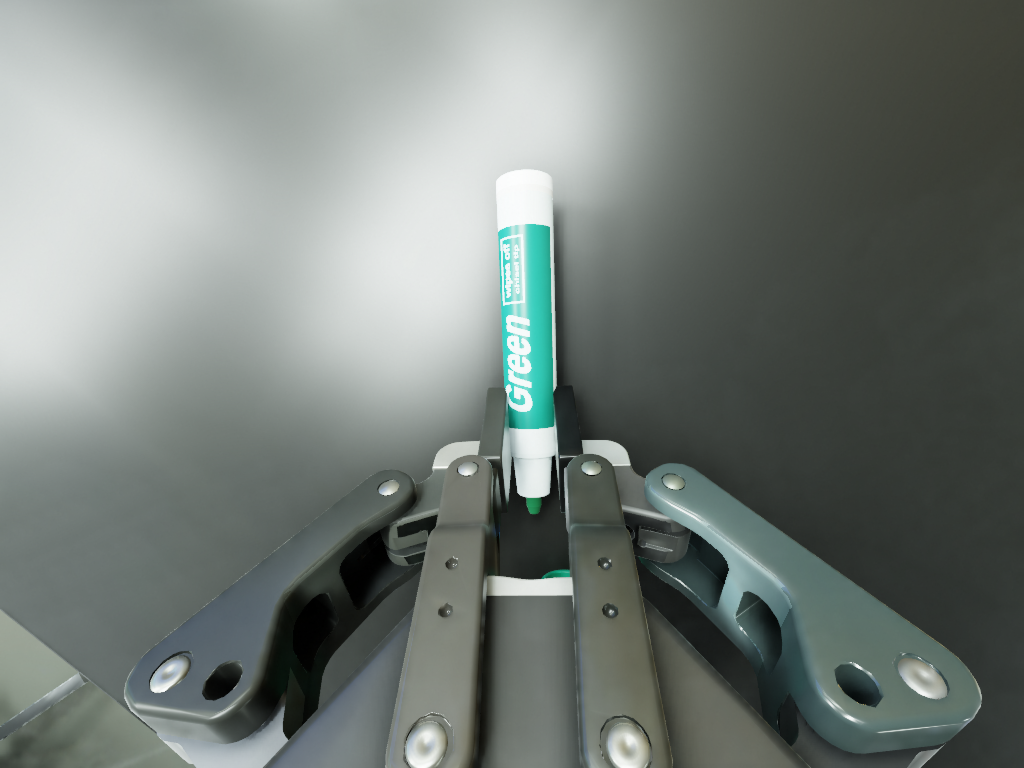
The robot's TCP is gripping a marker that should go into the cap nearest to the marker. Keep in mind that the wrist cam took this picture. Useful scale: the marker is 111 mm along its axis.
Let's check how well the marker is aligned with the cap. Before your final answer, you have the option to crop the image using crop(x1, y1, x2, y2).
crop(380, 350, 700, 670)
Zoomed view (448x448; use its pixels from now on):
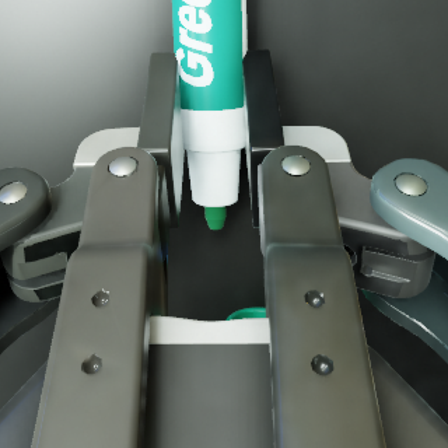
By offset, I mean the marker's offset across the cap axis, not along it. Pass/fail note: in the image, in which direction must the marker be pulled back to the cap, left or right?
Right
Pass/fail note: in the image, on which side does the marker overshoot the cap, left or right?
Left
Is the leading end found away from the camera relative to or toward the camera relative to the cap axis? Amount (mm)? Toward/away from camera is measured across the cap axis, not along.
Toward, 2.5 mm
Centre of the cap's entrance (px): [257, 321]
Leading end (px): [216, 228]
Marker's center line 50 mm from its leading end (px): [209, 24]
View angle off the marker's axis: 69.6°
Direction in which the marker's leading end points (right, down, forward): [0.03, 1.00, 0.06]
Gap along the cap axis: 24.9 mm
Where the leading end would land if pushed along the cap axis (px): [220, 327]
